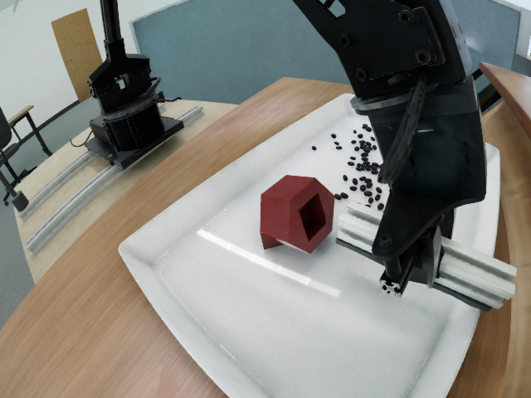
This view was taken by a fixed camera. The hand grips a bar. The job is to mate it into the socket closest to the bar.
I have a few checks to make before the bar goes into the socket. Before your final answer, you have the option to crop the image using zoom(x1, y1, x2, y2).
zoom(280, 180, 380, 280)
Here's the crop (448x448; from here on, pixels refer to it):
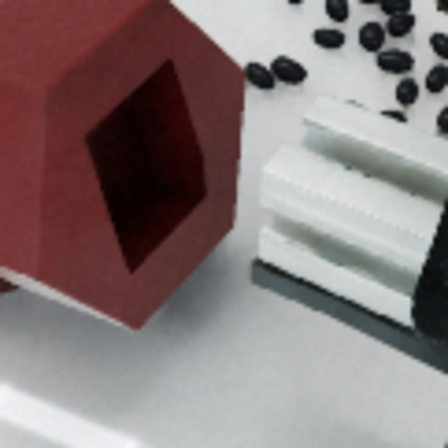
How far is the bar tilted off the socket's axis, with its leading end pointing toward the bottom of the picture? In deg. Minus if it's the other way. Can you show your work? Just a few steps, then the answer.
Leading end at x=284, y=187
20 mm back along its center line: x=399, y=236
If it were straight, that would be at x=395, y=213
The difference has a component of 20.9 px toward the bottom of the picture
At about 6.87 px/mm, that's 20.9 / 6.87 = 3.0 mm
Its rear end leans asin(3.0 / 20) = 9° that way, so its leading end points toward the top of the picture
Final answer: -9
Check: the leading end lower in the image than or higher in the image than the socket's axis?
Higher
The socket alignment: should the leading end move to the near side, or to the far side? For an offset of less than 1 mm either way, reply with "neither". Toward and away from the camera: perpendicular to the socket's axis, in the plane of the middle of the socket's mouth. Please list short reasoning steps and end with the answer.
Leading end at x=284, y=187, socket at x=151, y=166
Gap along the axis ≈ 24.6 mm
Pushed straight in, it lands at x=165, y=159
Its miss has a component of 12.0 px to the far side
Scale that way ≈ 3.75 px/mm
Offset = 12.0 / 3.75 = 3.2 mm
Final answer: Near side
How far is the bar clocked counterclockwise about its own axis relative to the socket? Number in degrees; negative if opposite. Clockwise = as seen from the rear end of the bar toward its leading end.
1
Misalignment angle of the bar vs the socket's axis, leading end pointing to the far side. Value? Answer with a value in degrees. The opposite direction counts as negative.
-15
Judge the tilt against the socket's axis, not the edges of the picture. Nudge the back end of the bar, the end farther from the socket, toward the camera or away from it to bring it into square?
Toward the camera
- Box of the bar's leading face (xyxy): [249, 88, 317, 283]
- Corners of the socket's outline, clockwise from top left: x=78, y=140, x=171, y=56, x=213, y=189, x=130, y=275
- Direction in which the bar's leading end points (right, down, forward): [-0.74, -0.32, 0.59]
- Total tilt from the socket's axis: 17°
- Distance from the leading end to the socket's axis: 3.6 mm
